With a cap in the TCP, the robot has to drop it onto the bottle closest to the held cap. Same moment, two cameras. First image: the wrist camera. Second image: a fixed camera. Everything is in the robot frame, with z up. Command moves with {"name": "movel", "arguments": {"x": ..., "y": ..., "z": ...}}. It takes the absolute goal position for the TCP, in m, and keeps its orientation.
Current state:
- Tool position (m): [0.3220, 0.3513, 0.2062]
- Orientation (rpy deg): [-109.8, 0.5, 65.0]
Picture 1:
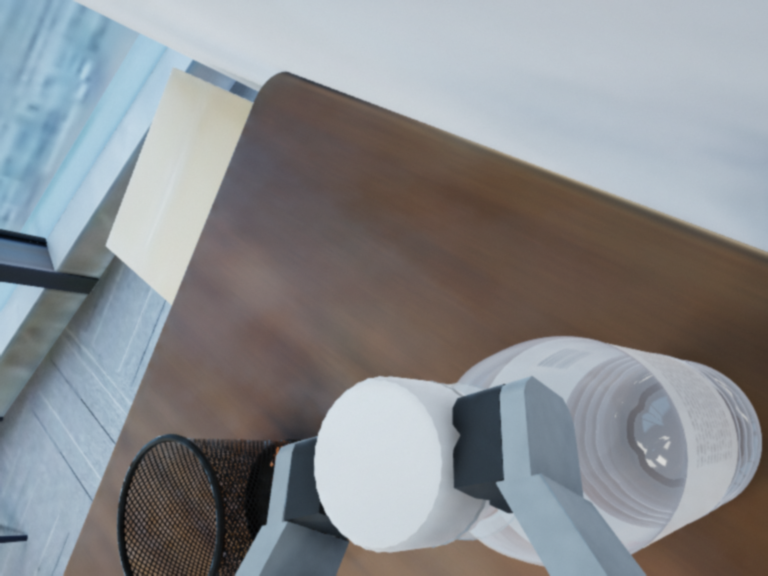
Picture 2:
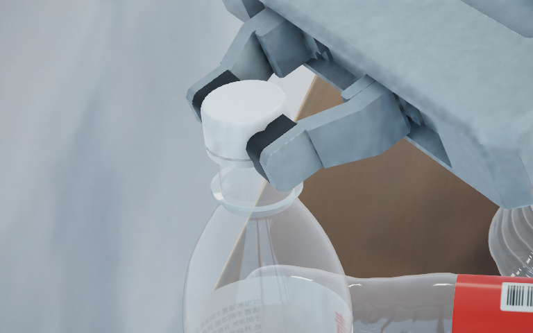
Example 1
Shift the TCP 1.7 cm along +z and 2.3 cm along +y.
{"name": "movel", "arguments": {"x": 0.3220, "y": 0.3743, "z": 0.2232}}
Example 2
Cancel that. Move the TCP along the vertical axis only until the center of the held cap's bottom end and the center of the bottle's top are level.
{"name": "movel", "arguments": {"x": 0.3220, "y": 0.3513, "z": 0.1919}}
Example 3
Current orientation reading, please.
[-109.8, 0.5, 65.0]
